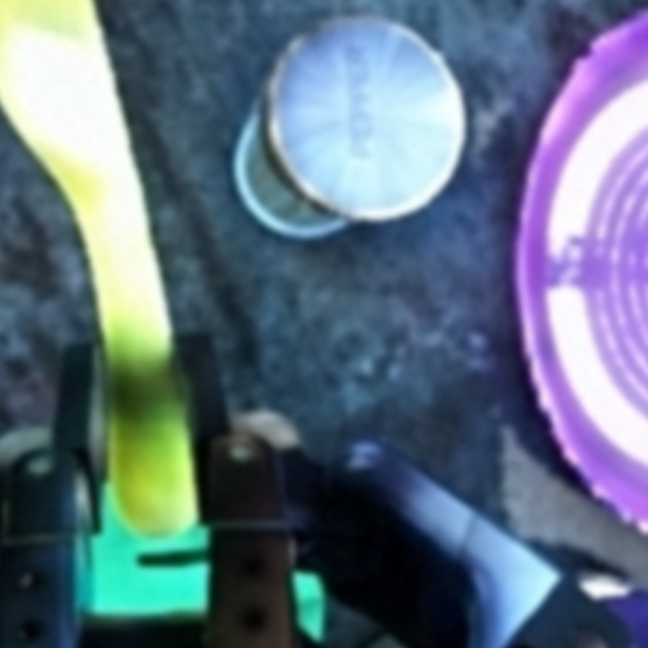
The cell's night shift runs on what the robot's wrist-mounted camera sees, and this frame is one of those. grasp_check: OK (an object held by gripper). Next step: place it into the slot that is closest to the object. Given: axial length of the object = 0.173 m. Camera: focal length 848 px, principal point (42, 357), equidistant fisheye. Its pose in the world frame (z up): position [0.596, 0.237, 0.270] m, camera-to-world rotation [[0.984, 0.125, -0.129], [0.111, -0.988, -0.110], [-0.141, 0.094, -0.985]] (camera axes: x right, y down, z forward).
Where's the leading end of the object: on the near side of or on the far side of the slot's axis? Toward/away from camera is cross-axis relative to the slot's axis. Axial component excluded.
near side
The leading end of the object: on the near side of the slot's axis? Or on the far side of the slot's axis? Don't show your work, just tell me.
near side
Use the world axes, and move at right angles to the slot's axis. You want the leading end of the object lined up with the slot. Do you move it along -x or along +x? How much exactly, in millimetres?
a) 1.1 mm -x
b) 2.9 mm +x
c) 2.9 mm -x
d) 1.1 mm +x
b
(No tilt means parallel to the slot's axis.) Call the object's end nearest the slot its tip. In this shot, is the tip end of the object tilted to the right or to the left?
It's tilted to the right.
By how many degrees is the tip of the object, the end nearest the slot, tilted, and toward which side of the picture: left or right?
2° to the right
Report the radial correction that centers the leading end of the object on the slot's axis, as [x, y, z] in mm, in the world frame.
[2.9, 2.5, -3.0]
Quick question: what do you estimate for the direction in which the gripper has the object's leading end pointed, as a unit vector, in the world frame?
[0.24, -0.82, -0.52]
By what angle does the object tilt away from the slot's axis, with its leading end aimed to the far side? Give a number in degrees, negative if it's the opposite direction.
1
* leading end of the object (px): (163, 534)
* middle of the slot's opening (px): (179, 558)
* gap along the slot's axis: 13.8 mm
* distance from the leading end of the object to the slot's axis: 4.8 mm
